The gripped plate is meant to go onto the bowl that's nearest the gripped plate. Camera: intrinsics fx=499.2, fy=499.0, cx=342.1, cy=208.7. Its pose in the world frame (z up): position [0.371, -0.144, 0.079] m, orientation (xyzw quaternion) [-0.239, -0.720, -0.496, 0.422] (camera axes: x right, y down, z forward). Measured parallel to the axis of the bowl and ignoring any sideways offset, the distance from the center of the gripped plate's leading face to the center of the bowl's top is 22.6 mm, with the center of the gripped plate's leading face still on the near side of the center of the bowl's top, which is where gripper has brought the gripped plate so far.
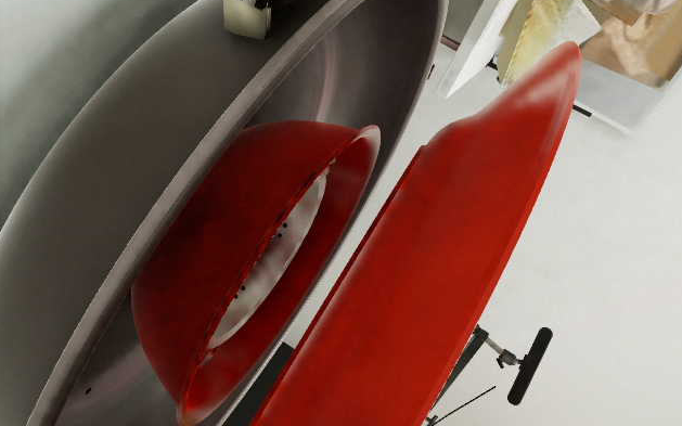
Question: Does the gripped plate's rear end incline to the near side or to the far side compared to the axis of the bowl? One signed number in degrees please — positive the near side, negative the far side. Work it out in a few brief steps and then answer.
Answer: If it were straight, the gripped plate would be seen about 85° from end-on
It's seen about 89° from end-on
Its rear end leans 89 - 85 = 4° to the far side, so its leading end points to the near side
Final answer: -4
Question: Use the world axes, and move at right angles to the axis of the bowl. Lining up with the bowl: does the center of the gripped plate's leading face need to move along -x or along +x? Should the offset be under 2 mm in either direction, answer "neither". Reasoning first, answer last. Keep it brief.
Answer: Move toward the bottom of the picture ≈ -1.9 mm, along [0.98, 0.22, 0.00]
Move to the far side ≈ 29.2 mm, along [-0.22, 0.98, 0.00]
x: -1.9 × 0.98 + 29.2 × -0.22 = -8.3 mm
Final answer: -x
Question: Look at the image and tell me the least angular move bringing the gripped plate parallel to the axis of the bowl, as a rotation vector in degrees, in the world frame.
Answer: [4, 1, 0]
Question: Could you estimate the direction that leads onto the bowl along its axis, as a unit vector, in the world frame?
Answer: [0.00, 0.00, -1.00]
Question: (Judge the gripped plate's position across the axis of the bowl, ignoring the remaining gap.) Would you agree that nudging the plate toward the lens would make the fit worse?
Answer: Yes
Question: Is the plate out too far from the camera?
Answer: No
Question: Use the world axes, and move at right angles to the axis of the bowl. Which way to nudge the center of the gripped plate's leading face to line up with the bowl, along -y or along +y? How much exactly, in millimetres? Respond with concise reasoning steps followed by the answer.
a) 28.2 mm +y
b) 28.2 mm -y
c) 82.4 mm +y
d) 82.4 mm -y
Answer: Move toward the bottom of the picture ≈ -1.9 mm, along [0.98, 0.22, 0.00]
Move to the far side ≈ 29.2 mm, along [-0.22, 0.98, 0.00]
y: -1.9 × 0.22 + 29.2 × 0.98 = 28.2 mm
Final answer: a
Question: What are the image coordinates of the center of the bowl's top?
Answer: (294, 274)
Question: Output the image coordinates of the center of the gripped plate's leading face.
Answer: (327, 300)
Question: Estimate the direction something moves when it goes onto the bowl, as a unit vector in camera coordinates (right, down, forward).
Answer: [-0.85, -0.51, 0.15]
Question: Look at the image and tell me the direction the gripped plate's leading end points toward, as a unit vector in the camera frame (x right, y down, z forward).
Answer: [-0.85, -0.52, 0.08]
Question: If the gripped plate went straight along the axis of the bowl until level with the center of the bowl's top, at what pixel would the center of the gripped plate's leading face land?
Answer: (282, 272)
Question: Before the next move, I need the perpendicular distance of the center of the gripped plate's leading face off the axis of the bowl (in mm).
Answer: 29.2 mm
